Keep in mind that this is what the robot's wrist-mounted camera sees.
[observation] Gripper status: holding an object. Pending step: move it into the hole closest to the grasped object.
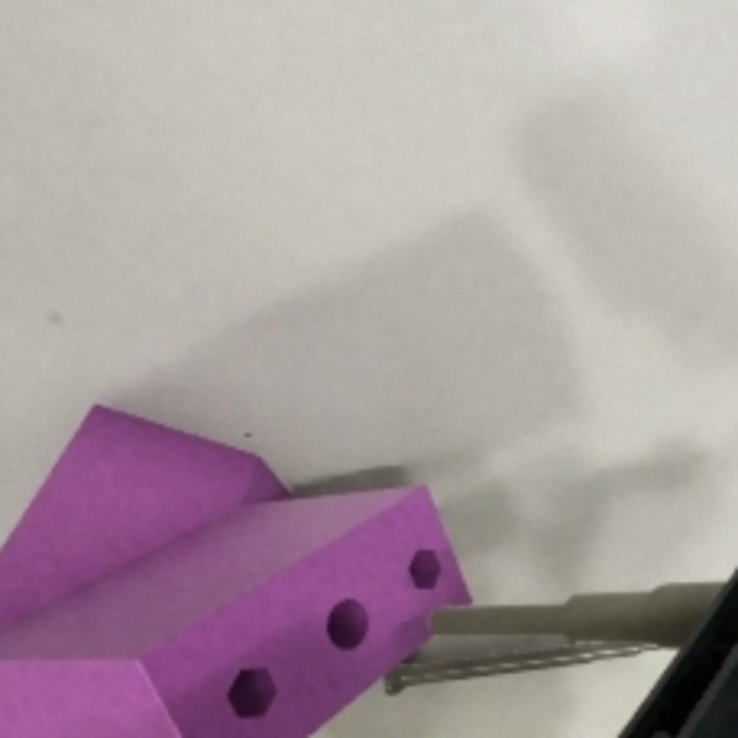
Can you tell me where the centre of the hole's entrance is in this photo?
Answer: (348, 624)
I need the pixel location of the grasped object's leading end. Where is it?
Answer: (426, 621)
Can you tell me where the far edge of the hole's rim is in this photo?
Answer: (368, 623)
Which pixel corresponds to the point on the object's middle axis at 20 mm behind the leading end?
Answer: (527, 619)
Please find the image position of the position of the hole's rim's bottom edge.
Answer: (347, 650)
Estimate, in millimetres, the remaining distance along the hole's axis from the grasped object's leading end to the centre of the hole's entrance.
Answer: 23 mm
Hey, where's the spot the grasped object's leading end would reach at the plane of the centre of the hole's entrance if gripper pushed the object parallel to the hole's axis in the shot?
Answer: (324, 625)
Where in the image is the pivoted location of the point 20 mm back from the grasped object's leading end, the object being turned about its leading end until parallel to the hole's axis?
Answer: (527, 618)
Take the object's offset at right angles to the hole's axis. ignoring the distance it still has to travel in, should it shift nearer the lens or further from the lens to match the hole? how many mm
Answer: further from the lens, 5 mm
